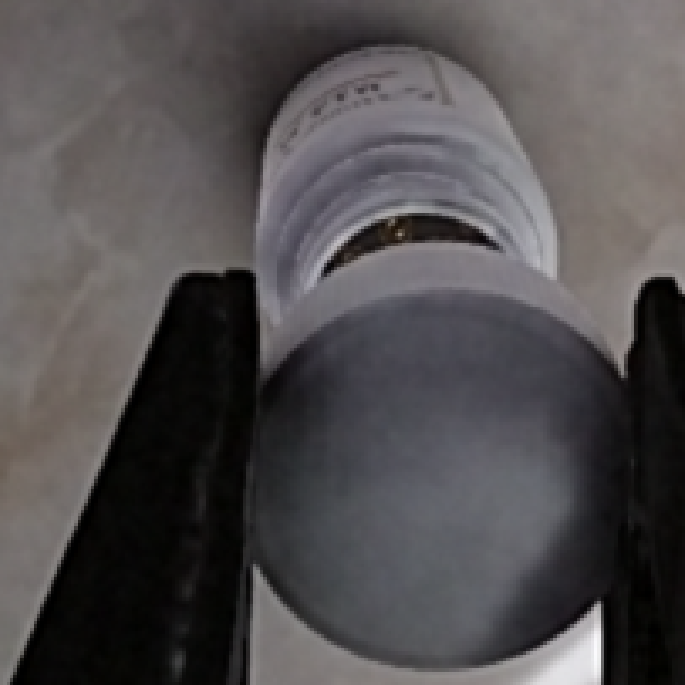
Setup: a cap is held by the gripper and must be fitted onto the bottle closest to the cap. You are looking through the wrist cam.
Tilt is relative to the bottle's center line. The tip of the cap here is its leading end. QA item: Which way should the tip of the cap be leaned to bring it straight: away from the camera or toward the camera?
The tip should be leaned 5° toward the camera.

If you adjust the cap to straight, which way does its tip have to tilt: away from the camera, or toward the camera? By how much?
Toward the camera, 5 degrees

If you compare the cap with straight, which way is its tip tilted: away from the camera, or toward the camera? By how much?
Away from the camera, 5 degrees

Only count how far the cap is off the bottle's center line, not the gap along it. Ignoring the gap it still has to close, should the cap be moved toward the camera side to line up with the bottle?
No

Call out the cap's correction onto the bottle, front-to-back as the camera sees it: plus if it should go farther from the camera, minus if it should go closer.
+6.0 mm

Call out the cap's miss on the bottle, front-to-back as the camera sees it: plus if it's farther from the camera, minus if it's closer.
-6.0 mm
